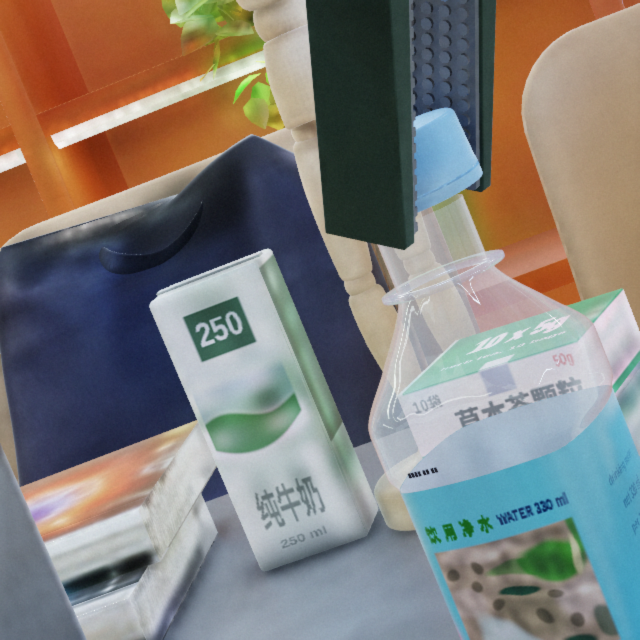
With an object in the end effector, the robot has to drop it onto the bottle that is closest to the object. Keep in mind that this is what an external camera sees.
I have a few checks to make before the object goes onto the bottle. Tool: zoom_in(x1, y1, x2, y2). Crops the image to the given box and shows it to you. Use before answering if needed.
zoom_in(320, 150, 620, 450)
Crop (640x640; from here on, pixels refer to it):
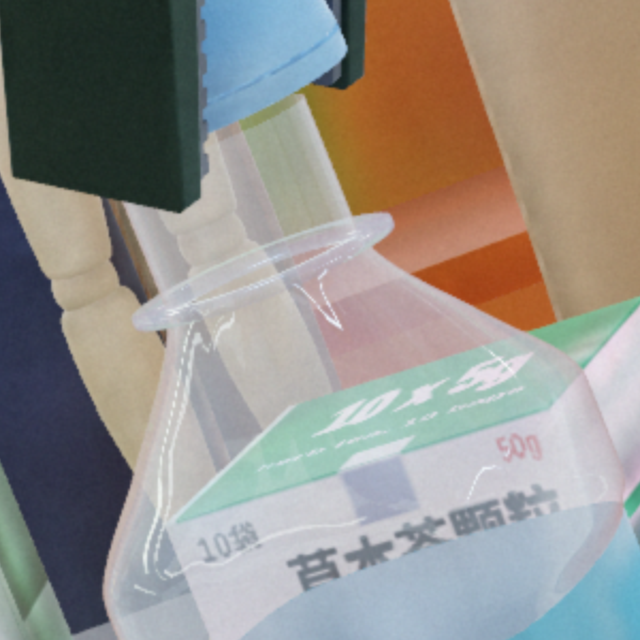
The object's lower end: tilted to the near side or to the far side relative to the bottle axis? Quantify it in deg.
far side, 3°
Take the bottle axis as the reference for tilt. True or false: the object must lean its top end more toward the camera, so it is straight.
False
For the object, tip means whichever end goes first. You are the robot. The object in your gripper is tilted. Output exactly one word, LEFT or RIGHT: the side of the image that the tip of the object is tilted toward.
RIGHT
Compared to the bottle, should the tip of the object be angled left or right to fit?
Left.
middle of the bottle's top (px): (259, 265)
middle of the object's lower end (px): (228, 103)
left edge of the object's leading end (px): (108, 158)
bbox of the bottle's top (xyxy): [129, 210, 391, 321]
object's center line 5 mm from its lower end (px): (210, 66)
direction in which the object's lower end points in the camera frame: [0.42, 0.89, 0.18]
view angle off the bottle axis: 82°
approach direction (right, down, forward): [0.38, 0.92, 0.14]
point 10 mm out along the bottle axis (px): (229, 188)
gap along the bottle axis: 20 mm
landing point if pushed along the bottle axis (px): (288, 253)
